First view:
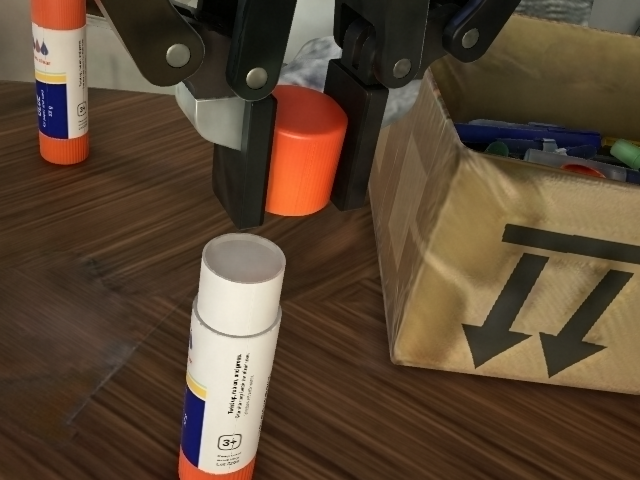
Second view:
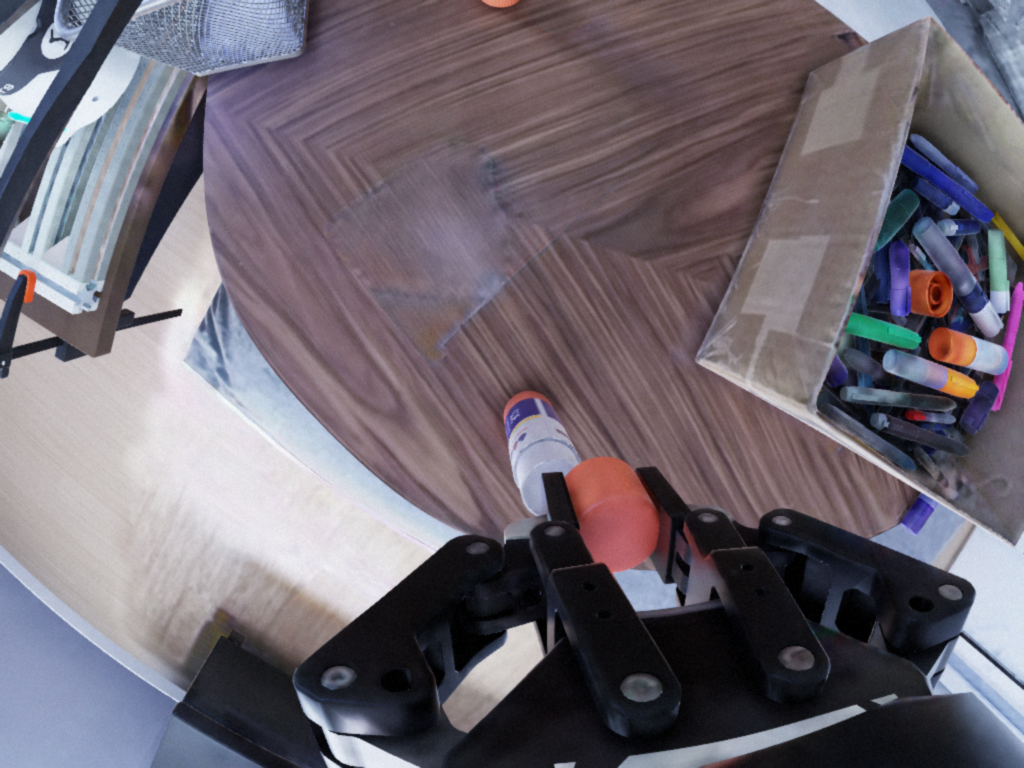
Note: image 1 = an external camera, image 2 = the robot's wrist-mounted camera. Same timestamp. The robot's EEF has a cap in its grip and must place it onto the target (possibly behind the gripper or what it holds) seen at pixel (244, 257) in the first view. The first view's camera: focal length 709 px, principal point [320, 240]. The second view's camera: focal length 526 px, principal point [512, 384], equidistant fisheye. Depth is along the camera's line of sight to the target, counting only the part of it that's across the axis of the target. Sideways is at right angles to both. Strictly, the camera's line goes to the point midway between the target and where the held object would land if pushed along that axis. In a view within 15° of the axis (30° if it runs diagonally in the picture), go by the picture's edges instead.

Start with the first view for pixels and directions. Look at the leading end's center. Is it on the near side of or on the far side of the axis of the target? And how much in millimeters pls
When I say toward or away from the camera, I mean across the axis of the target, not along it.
11 mm to the far side
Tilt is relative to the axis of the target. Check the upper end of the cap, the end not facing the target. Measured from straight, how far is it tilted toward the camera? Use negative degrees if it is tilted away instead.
4°
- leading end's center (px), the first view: [283, 186]
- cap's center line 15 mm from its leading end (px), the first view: [292, 142]
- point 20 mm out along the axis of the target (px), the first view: [252, 198]
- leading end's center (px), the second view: [599, 494]
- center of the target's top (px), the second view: [554, 490]
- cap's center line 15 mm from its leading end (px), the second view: [609, 518]
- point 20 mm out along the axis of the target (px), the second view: [562, 515]
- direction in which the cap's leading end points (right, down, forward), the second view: [-0.06, -0.29, 0.95]
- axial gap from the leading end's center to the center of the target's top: 18 mm
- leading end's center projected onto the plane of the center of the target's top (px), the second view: [588, 472]
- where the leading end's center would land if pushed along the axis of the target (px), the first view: [274, 239]
